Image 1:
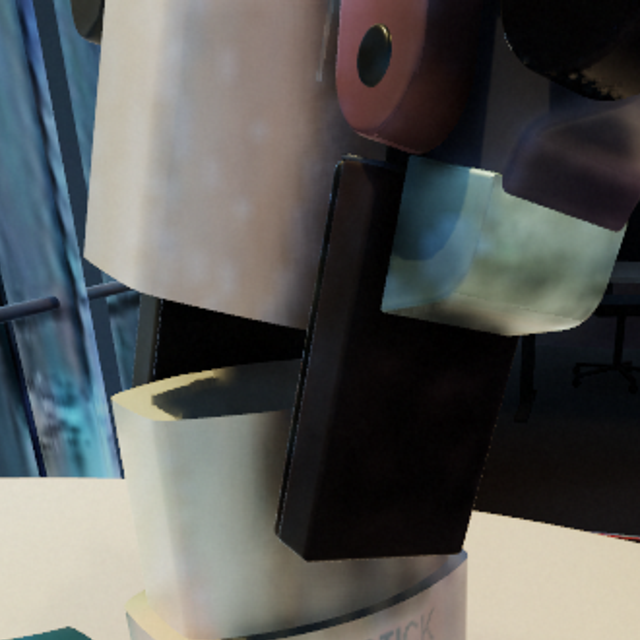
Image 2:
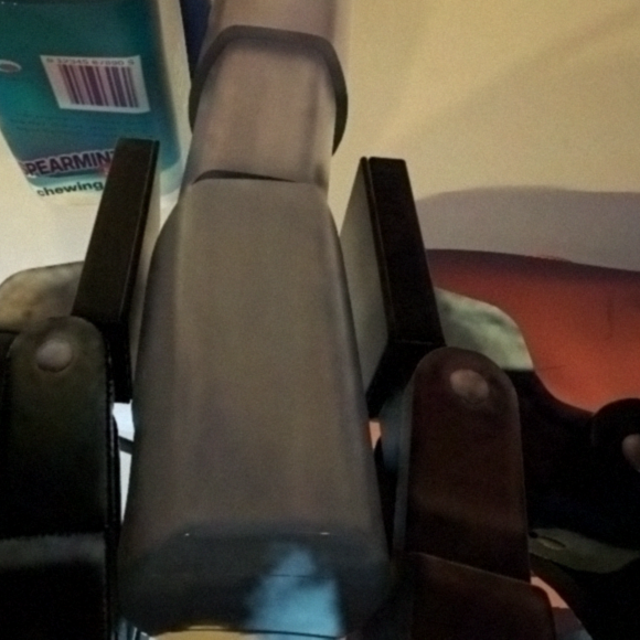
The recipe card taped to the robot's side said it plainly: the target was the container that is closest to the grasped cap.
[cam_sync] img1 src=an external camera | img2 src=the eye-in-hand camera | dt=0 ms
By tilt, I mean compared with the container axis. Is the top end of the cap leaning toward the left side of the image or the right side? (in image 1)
Right side
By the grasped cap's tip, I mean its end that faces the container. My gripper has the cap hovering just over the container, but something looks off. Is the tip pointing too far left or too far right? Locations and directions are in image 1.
Too far left.
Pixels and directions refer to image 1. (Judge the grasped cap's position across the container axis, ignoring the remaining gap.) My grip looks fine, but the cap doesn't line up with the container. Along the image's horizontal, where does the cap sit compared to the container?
To the right of it.
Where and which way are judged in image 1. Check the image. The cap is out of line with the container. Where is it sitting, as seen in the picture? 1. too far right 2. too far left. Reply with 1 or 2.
1
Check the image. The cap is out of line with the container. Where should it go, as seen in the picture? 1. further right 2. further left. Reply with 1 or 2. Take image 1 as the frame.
2
